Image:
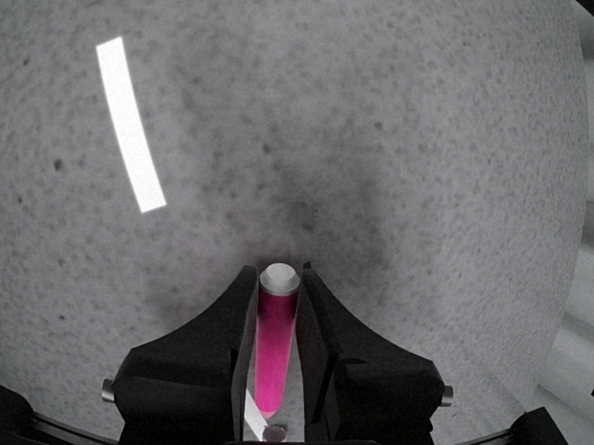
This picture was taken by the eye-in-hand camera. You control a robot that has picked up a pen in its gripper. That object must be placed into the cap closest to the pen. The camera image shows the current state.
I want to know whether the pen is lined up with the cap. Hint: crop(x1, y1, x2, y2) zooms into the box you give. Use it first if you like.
crop(210, 345, 310, 445)
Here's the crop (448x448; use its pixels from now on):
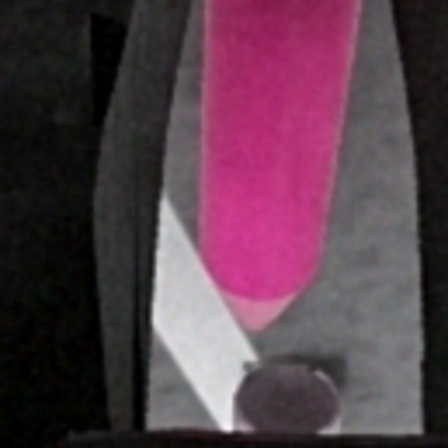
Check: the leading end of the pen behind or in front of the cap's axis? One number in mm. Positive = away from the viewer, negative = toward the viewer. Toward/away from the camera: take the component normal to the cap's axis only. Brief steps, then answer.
Leading end at (253,322), cap at (287,402)
Gap along the axis ≈ 16.9 mm
Pushed straight in, it lands at (250,386)
Its miss has a component of 13.3 px away from the viewer
Scale that way ≈ 5.17 px/mm
Offset = 13.3 / 5.17 = 2.6 mm
Final answer: 2.6
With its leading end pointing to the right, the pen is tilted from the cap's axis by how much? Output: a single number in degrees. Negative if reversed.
-1
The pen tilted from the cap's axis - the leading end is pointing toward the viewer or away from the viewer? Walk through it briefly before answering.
If it were straight, the pen would be seen about 37° from end-on
It's seen about 26° from end-on
Its tail end leans 37 - 26 = 11° toward the viewer, so its leading end points away from the viewer
Final answer: away
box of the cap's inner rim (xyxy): [238, 365, 336, 440]
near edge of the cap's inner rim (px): (285,440)
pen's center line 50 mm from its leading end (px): (269,141)
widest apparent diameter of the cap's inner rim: 97 px
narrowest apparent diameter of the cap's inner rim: 74 px
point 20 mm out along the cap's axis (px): (293,326)
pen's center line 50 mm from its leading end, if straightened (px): (267,76)
